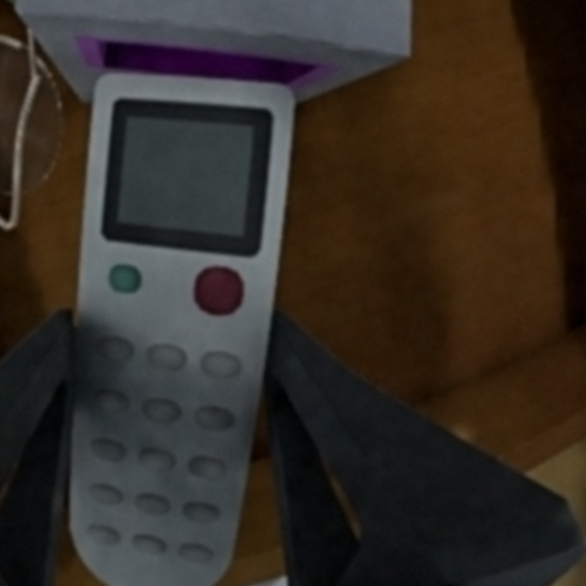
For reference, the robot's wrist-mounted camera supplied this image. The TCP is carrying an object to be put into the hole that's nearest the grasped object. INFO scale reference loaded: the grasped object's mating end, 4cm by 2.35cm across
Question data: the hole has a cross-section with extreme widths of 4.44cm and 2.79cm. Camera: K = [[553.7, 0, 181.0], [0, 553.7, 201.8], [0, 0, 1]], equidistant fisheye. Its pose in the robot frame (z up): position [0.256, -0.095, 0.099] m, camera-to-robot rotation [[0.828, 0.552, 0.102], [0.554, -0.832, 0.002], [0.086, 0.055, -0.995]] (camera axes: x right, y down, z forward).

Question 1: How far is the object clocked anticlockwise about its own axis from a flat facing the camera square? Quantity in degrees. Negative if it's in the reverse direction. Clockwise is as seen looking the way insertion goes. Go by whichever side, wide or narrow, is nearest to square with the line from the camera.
9
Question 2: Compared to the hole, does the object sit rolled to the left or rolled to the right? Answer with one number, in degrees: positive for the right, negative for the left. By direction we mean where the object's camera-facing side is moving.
-15
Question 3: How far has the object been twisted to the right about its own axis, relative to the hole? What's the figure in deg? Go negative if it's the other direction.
-15
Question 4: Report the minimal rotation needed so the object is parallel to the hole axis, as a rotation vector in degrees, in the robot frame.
[0, 0, 0]
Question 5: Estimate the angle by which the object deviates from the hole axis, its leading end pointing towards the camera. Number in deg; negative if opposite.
0
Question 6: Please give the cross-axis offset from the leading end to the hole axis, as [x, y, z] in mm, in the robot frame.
[-0.3, -0.2, -0.2]
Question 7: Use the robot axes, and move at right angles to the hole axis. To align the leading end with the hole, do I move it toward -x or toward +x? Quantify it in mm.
-x, 0.3 mm
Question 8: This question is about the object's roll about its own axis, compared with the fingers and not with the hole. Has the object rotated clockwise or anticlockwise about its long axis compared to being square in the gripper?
Anticlockwise
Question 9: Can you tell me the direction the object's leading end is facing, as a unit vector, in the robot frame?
[-0.47, 0.88, 0.00]
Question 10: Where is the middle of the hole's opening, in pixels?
[202, 65]
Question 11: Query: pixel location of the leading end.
[201, 88]
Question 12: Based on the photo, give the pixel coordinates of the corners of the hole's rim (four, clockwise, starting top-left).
[96, 40], [320, 66], [283, 86], [104, 67]
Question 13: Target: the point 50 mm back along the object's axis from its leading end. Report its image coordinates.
[180, 315]
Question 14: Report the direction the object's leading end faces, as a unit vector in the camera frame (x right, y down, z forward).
[0.09, -0.99, -0.04]
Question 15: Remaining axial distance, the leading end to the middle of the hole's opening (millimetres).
5.2 mm
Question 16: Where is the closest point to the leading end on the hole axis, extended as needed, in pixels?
[200, 88]
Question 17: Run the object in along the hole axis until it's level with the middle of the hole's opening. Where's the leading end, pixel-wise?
[203, 65]
